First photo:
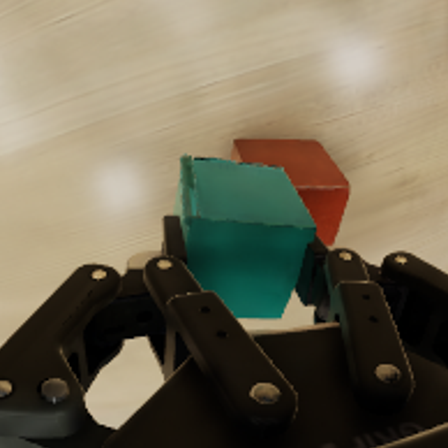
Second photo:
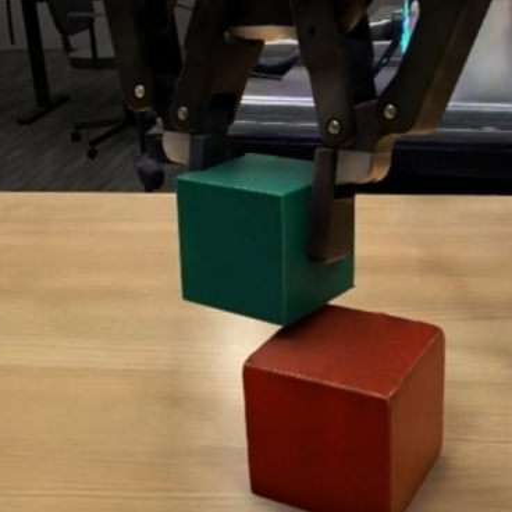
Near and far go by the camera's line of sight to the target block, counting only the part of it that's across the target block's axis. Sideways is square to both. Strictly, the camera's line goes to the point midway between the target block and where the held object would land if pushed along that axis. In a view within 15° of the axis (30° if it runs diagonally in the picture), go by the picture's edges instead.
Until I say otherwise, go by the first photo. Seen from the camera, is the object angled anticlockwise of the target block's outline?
No

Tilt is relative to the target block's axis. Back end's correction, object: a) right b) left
b

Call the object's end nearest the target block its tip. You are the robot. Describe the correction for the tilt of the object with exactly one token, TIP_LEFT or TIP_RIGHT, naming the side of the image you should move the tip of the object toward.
TIP_RIGHT

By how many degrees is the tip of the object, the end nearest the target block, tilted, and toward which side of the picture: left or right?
2° to the left

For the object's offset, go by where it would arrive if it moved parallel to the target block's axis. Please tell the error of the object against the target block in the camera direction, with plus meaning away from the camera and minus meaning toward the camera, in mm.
-31.2 mm

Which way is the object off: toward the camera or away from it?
Toward the camera, 31.2 mm.

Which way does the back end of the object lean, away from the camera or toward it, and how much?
Toward the camera, 4 degrees.

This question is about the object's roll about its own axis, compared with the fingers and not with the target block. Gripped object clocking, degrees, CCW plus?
-6°

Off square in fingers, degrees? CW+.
+6°

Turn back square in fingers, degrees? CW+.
-6°

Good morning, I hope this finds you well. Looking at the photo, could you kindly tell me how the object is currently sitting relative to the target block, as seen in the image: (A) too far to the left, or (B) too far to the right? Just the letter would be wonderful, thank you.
A

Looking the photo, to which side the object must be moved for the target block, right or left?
Right

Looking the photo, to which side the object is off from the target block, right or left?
Left
